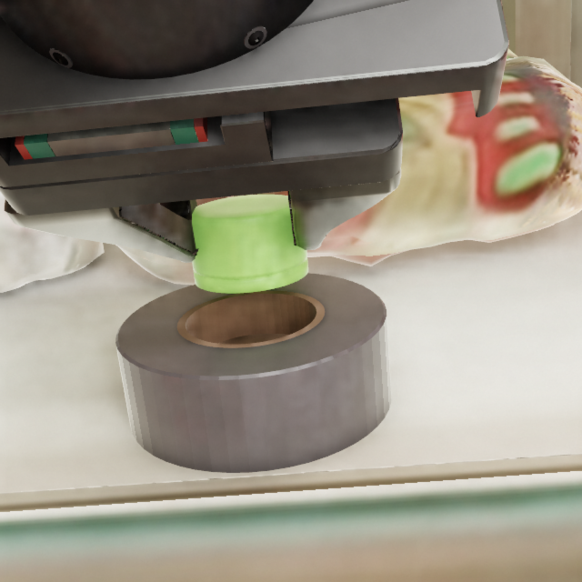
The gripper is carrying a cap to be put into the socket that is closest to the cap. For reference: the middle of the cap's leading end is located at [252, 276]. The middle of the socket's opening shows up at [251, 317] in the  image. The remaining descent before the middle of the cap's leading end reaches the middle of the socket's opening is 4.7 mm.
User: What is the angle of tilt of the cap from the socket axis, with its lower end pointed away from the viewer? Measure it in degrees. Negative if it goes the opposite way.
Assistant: -3

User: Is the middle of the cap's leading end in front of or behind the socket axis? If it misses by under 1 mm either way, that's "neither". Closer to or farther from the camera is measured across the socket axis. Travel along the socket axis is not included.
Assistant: Behind

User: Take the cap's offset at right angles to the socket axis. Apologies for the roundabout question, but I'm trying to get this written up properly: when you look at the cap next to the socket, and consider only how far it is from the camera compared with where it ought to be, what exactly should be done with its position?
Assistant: Move it closer to the camera

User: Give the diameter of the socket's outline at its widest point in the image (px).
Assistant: 132 px

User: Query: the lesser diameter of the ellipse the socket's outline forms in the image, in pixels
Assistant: 49 px

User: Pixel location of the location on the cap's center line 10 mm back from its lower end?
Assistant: [247, 239]

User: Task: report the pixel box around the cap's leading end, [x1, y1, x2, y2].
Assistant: [195, 260, 308, 295]

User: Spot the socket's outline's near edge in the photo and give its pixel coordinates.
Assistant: [253, 343]

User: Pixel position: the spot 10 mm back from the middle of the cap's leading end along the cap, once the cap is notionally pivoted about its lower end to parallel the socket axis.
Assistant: [247, 240]

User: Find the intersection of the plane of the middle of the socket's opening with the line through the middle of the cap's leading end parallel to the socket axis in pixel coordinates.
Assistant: [253, 293]

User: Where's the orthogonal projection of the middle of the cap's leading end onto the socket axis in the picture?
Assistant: [248, 299]
